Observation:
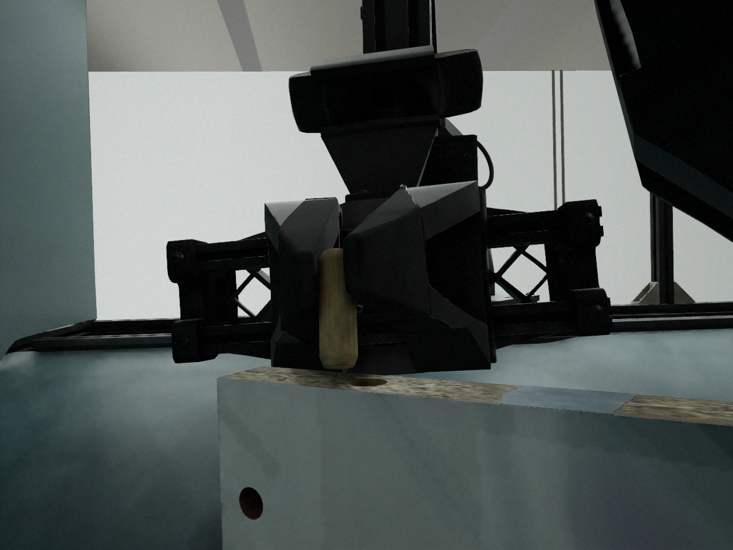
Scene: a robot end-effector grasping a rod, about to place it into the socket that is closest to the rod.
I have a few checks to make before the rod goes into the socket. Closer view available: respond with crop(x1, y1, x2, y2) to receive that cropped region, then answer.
crop(250, 190, 490, 430)
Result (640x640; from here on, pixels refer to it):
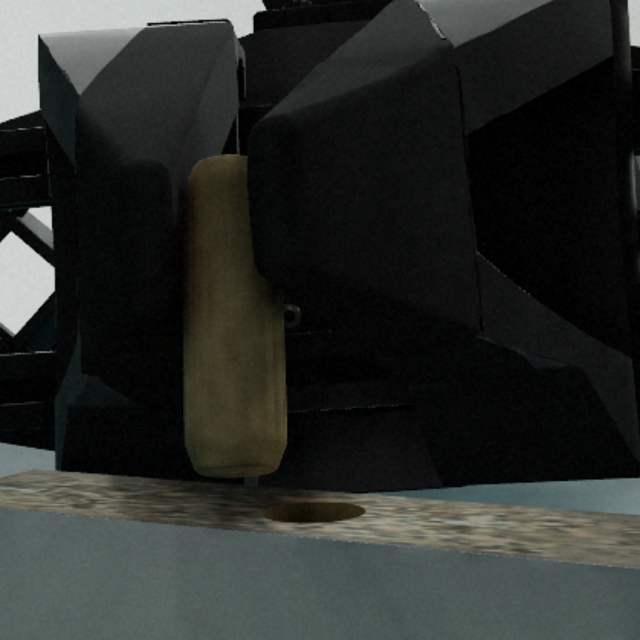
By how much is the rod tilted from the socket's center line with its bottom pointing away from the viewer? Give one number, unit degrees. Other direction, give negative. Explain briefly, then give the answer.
If it were straight, the rod would be seen about 79° from end-on
It's seen about 99° from end-on
Its back end leans 99 - 79 = 20° away from the viewer, so its bottom points toward the viewer
Answer: -20
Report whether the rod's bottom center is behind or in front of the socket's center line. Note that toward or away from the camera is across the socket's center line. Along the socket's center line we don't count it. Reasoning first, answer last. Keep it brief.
Bottom at [236, 473], socket at [313, 513]
Gap along the axis ≈ 3.8 mm
Pushed straight in, it lands at [238, 523]
Its miss has a component of 7.9 px toward the viewer
Scale that way ≈ 2.88 px/mm
Offset = 7.9 / 2.88 = 2.7 mm
Answer: in front
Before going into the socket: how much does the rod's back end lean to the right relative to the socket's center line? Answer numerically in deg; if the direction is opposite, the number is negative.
0
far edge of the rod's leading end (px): [238, 480]
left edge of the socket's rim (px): [260, 514]
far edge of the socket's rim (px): [312, 502]
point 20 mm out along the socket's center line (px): [307, 253]
